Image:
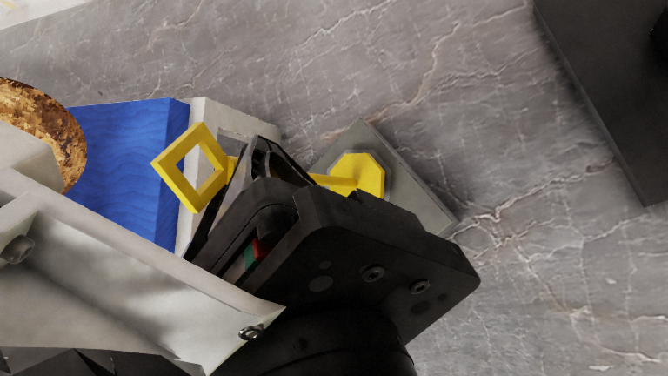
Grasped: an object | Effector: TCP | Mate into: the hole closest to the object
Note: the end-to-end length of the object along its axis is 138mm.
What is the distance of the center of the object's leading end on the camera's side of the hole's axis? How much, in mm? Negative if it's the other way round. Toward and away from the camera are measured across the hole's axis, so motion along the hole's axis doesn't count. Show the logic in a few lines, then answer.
Leading end at (358, 183), hole at (356, 183)
Gap along the axis ≈ 4.9 mm
Pushed straight in, it lands at (361, 184)
Its miss has a component of 4.4 px nearer to the camera
Scale that way ≈ 1.4 px/mm
Offset = 4.4 / 1.4 = 3.1 mm
=> 3.1

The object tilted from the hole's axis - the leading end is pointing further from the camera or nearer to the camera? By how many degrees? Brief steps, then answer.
If it were straight, the object would be seen about 24° from end-on
It's seen about 32° from end-on
Its back end leans 32 - 24 = 8° further from the camera, so its leading end points nearer to the camera
=> 8° nearer

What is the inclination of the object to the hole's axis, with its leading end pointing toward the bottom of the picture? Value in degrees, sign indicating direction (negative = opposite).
-5

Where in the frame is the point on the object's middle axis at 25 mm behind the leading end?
(335, 181)

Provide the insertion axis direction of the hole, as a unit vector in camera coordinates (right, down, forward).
[0.45, 0.10, 0.89]

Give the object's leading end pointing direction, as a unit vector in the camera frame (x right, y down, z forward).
[0.57, 0.04, 0.82]
